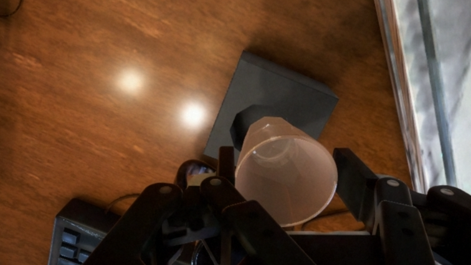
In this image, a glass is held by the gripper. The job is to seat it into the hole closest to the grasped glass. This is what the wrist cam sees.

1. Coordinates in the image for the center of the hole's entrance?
x=260, y=133
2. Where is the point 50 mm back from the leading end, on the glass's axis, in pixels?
x=282, y=174
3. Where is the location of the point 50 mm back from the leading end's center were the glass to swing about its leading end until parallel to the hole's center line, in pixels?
x=273, y=176
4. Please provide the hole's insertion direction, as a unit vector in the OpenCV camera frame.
[0.04, -0.37, 0.93]
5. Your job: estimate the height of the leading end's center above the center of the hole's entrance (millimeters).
28.7 mm
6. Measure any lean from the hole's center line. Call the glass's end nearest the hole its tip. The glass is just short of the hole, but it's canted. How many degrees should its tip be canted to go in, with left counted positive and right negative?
-6°
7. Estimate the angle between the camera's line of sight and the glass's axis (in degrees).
24 deg
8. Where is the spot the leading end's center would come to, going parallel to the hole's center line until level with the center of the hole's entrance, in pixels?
x=268, y=125
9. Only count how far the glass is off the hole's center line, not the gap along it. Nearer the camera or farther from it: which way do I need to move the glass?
Farther from it.
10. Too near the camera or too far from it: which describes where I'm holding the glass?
Too near the camera.
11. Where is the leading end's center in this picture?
x=270, y=140
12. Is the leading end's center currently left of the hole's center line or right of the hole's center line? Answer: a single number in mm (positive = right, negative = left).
6.9
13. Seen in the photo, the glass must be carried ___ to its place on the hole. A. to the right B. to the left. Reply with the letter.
B
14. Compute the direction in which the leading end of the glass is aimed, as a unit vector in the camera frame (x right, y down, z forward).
[-0.05, -0.35, 0.94]
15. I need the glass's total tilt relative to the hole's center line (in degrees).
6 deg
